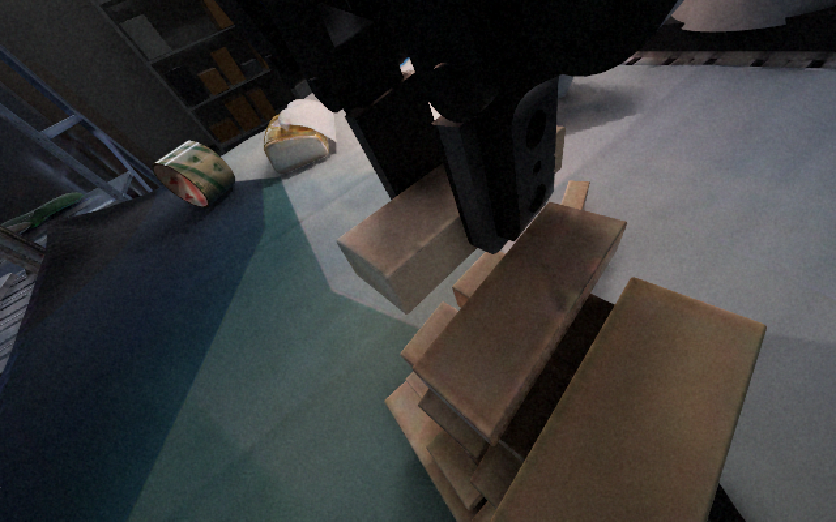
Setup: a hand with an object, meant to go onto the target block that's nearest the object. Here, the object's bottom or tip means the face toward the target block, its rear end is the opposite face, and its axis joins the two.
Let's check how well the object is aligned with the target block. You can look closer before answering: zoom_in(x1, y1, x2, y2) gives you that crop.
zoom_in(250, 32, 740, 522)
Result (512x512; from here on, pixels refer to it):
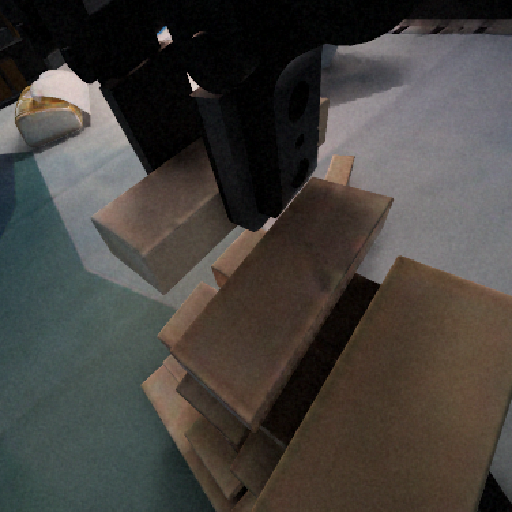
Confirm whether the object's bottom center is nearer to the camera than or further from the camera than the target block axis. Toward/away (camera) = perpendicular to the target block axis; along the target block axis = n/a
Further
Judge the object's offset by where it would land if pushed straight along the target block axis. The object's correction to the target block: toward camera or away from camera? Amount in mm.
Toward camera, 22.4 mm.
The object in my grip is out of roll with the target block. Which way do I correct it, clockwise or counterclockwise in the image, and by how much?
Counterclockwise, by 2°.
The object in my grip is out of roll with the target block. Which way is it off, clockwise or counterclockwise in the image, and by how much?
Clockwise, by 2°.
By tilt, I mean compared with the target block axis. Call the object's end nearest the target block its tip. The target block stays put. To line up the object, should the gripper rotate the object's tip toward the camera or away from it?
Rotate the tip 5° away from the camera.
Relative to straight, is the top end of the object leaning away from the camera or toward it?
It leans 5 degrees away from the camera.
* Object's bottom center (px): [225, 194]
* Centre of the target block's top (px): [289, 268]
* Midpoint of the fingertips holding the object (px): [215, 171]
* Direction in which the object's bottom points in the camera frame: [0.26, 0.69, 0.68]
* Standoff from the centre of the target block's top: 10.2 mm
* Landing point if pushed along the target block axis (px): [229, 216]
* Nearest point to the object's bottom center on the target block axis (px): [289, 246]
